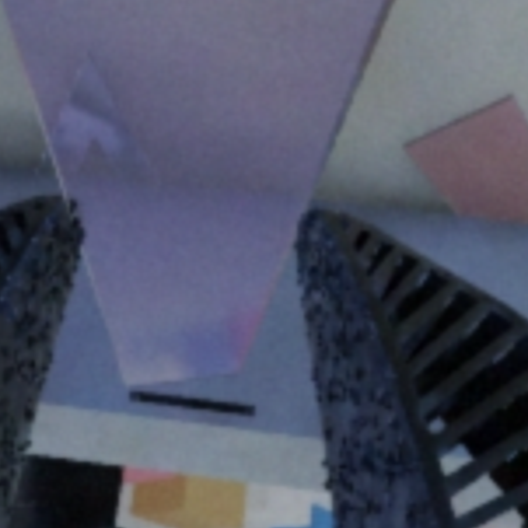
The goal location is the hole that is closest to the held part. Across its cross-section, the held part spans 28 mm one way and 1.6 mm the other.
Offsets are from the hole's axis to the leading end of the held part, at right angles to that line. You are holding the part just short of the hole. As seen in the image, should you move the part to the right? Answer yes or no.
Yes
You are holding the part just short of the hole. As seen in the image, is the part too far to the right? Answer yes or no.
No
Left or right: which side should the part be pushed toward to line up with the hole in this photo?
right
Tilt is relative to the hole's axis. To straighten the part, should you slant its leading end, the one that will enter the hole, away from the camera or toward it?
toward
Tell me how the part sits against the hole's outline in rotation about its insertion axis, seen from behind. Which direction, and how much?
Counterclockwise, 15 degrees
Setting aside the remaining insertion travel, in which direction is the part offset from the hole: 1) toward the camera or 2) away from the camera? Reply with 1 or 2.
2
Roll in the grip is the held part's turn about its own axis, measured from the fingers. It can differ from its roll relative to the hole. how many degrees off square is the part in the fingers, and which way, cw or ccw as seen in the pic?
11° ccw
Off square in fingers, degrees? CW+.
-11°
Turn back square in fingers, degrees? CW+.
+11°
